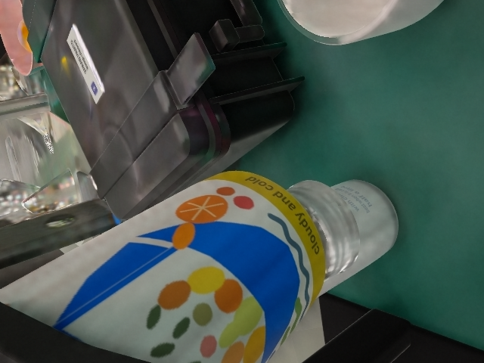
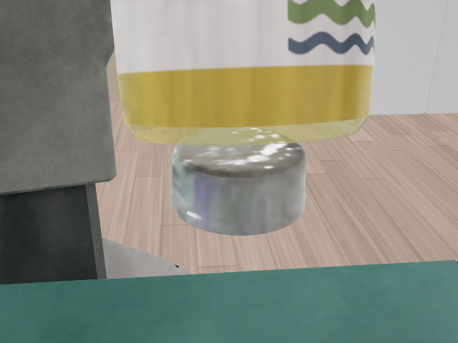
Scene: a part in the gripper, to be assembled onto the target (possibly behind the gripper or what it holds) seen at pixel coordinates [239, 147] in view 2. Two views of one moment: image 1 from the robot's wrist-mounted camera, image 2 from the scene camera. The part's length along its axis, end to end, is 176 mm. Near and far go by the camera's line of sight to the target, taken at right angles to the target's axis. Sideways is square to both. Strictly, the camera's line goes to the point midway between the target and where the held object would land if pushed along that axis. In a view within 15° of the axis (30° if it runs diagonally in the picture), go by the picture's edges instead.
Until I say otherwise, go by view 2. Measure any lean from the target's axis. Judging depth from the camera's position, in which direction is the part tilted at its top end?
Away from the camera's position
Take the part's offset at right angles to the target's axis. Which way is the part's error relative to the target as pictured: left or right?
Right
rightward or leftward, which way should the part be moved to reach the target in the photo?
leftward
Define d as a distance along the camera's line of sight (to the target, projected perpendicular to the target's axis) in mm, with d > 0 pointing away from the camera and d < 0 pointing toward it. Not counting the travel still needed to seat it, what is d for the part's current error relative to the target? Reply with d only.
-10.0
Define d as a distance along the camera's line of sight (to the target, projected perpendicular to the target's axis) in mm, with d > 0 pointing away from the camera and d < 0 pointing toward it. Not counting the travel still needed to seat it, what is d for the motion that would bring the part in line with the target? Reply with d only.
10.0
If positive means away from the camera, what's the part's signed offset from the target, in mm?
-10.0 mm
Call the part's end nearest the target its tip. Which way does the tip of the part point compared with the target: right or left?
Right
